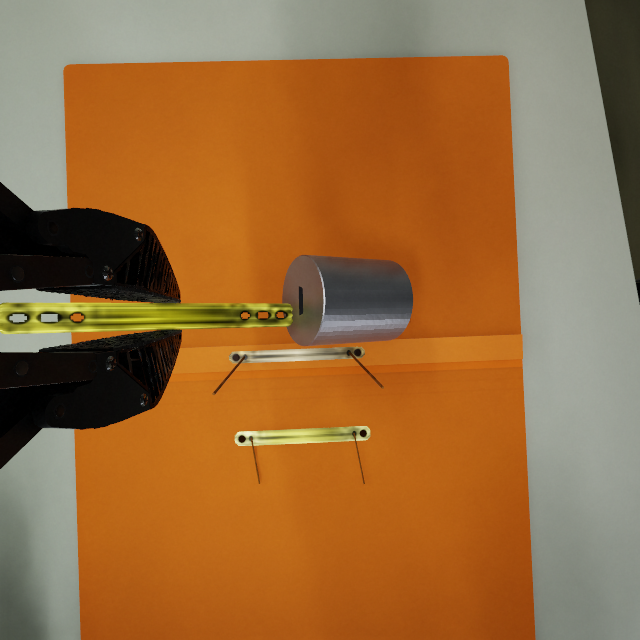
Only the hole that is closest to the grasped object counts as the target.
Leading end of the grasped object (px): [292, 315]
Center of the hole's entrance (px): [300, 300]
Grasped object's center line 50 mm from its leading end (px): [205, 316]
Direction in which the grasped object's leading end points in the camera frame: [0.88, -0.02, 0.48]
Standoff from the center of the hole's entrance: 0.1 cm
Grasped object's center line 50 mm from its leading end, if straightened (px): [206, 316]
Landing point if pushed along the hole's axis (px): [293, 314]

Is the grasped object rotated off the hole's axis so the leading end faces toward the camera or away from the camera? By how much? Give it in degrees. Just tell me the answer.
Toward, 1°

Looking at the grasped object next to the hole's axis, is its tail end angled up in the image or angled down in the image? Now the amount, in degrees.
Up, 1°

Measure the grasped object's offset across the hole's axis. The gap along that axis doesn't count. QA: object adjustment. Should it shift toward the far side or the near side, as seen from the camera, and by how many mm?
Near side, 10 mm

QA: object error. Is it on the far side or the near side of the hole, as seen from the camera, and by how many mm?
Far side, 10 mm
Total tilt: 1°
